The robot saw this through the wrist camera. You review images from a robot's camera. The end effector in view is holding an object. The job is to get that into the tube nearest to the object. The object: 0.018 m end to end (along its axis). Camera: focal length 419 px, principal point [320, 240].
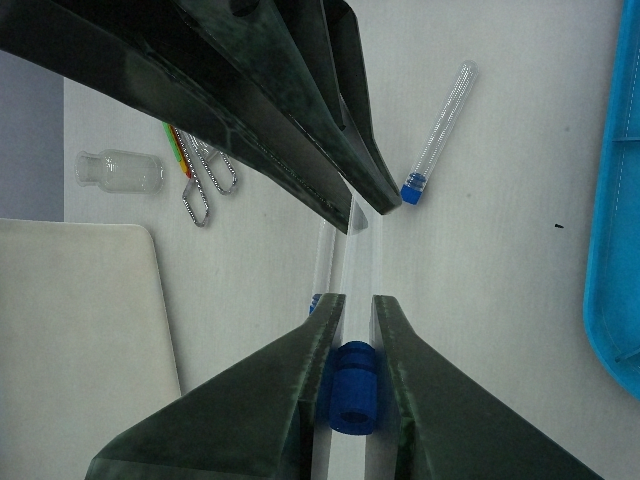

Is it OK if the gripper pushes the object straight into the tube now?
Not yet. Swing the object's rear end 5 degrees towards the camera, pivoting on its leading end. Then guide it straight in.

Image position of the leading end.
[357, 350]

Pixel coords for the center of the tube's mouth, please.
[357, 349]

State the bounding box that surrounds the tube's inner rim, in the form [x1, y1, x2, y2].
[336, 334, 378, 362]

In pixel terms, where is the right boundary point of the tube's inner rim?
[378, 351]

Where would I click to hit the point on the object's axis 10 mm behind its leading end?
[355, 388]

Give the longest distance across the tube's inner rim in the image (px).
42

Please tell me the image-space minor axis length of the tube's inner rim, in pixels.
28

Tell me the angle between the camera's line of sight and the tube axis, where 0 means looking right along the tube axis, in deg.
50

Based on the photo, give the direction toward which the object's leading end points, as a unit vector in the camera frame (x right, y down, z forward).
[0.11, -0.65, 0.75]

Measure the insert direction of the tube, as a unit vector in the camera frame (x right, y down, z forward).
[0.13, -0.58, 0.80]

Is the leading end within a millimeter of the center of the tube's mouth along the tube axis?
yes

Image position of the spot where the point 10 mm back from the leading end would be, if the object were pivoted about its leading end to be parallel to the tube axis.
[355, 386]

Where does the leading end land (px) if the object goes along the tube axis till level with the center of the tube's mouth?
[357, 347]

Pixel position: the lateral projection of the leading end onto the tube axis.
[356, 351]
